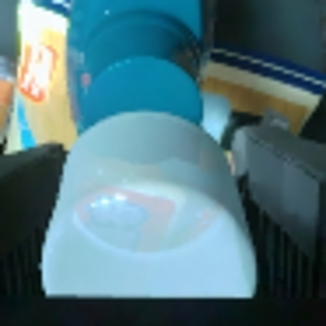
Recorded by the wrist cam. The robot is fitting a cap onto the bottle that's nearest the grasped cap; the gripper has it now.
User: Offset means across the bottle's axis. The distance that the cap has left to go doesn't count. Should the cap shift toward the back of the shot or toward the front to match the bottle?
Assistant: Toward the front
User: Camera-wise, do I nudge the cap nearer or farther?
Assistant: nearer
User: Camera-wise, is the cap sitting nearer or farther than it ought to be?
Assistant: farther
